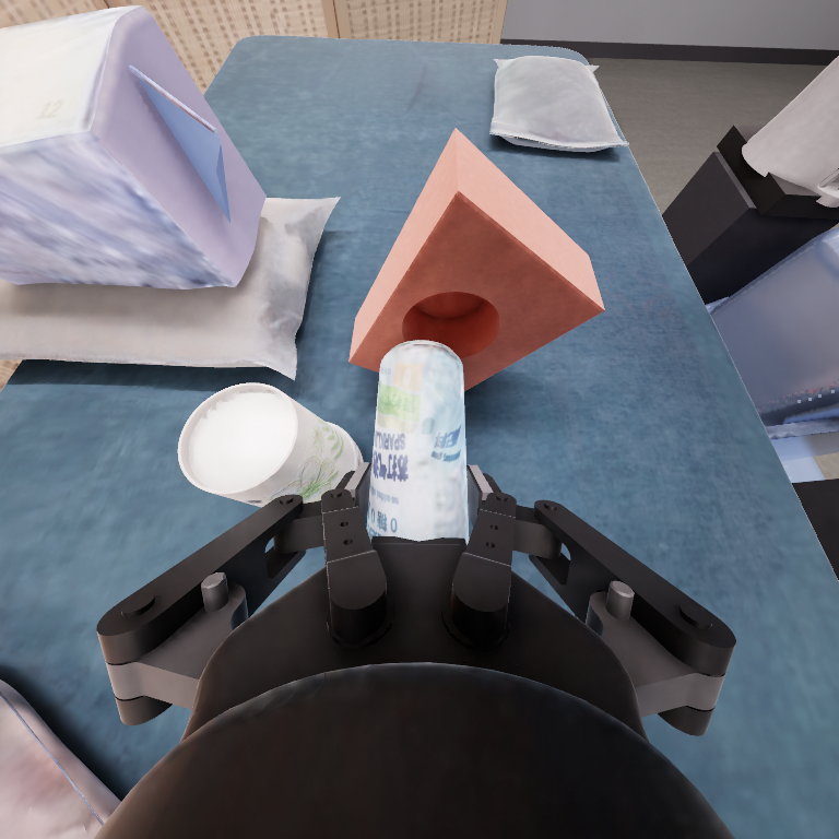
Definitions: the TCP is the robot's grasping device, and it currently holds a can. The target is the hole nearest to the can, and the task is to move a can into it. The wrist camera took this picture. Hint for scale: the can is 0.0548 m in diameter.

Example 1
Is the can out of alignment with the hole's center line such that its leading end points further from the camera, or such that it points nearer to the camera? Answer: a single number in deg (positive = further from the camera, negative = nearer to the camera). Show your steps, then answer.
If it were straight, the can would be seen about 56° from end-on
It's seen about 58° from end-on
Its rear end leans 58 - 56 = 2° further from the camera, so its leading end points nearer to the camera
So: -2
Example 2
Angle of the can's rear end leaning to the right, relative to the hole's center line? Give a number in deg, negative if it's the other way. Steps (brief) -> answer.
Leading end at [421, 361]
50 mm back along its center line: [420, 432]
If it were straight, that would be at [419, 431]
The difference has a component of 0.3 px to the right
At about 1.64 px/mm, that's 0.3 / 1.64 = 0.2 mm
Its rear end leans asin(0.2 / 50) = 0° that way
So: 0
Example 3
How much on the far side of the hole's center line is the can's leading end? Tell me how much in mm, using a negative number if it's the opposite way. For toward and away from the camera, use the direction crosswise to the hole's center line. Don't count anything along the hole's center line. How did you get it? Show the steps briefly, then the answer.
Leading end at [421, 361], hole at [450, 331]
Gap along the axis ≈ 6.1 mm
Pushed straight in, it lands at [422, 353]
Its miss has a component of 21.8 px further from the camera
Scale that way ≈ 0.99 px/mm
Offset = 21.8 / 0.99 = 22.0 mm
So: 22.0
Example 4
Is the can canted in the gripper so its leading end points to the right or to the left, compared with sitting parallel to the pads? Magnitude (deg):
0 degrees
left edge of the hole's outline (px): [402, 332]
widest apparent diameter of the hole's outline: 99 px
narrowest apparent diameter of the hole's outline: 67 px
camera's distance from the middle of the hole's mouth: 16.4 cm
